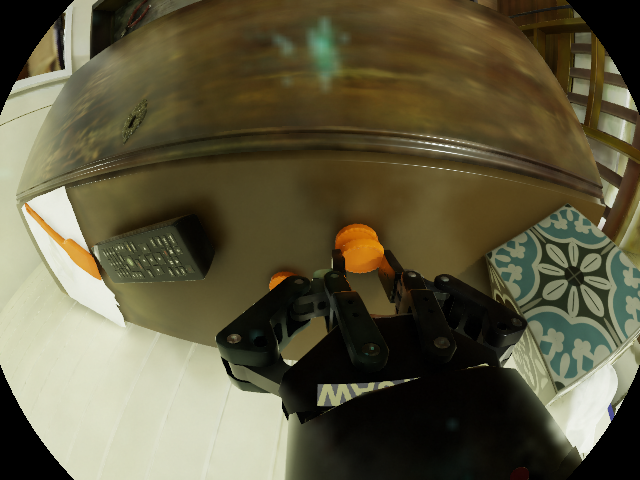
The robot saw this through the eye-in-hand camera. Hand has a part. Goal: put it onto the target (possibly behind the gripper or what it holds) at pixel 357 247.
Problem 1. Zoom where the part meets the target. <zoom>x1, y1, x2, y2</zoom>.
<zoom>300, 200, 400, 300</zoom>
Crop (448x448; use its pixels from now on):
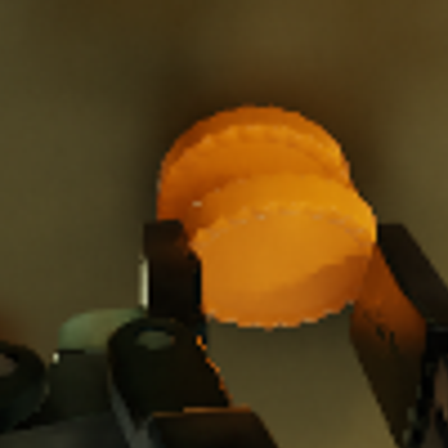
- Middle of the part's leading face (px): (275,238)
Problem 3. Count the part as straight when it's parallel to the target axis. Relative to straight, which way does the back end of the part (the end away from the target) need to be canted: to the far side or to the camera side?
Camera side
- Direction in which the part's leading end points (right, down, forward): [0.02, -0.75, 0.66]
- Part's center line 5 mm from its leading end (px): (278,263)
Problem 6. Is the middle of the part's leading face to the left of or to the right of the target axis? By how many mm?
3 mm right
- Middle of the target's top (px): (255,211)
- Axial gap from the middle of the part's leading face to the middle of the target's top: 5 mm
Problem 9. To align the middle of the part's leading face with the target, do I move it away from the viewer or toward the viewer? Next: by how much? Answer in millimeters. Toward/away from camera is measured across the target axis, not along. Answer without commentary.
2 mm toward
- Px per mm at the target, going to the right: 6.2
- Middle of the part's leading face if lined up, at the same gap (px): (256,230)
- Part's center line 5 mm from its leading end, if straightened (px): (276,257)
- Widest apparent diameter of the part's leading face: 200 px
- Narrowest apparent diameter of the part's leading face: 124 px
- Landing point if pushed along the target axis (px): (273,218)
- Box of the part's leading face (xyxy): [175, 170, 374, 296]
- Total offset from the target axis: 3 mm
